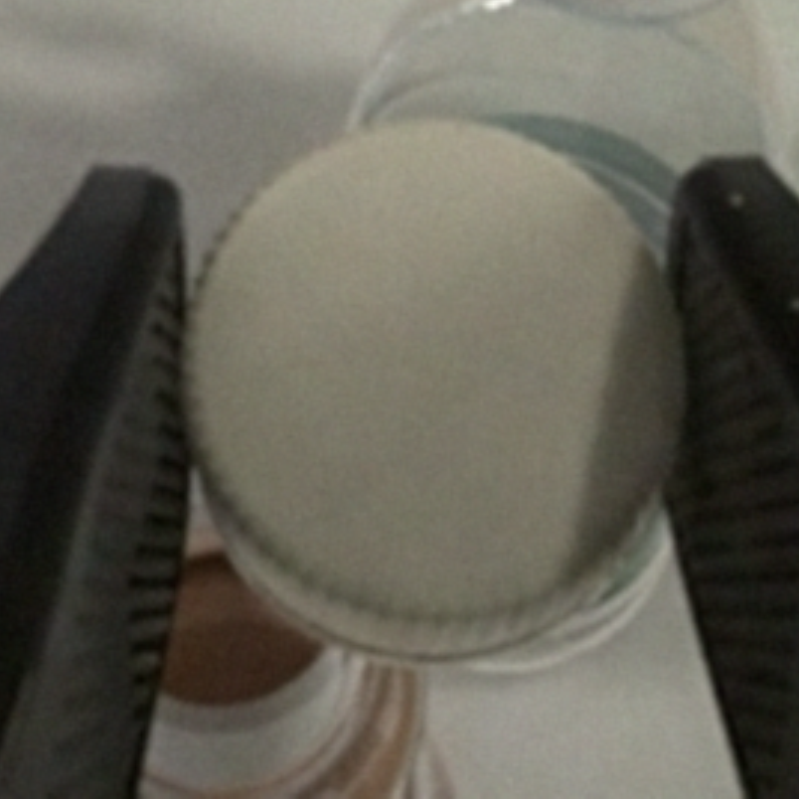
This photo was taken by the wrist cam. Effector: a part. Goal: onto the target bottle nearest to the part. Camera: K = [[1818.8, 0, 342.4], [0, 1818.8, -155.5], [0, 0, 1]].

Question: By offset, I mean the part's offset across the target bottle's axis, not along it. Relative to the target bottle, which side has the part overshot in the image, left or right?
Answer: Right
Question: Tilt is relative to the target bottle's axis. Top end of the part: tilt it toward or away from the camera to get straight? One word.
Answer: away
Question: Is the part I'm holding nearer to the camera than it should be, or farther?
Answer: It's nearer than it should be.
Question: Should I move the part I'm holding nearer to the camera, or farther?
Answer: I should move it farther.
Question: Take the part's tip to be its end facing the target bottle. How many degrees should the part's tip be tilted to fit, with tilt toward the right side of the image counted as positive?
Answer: -2°
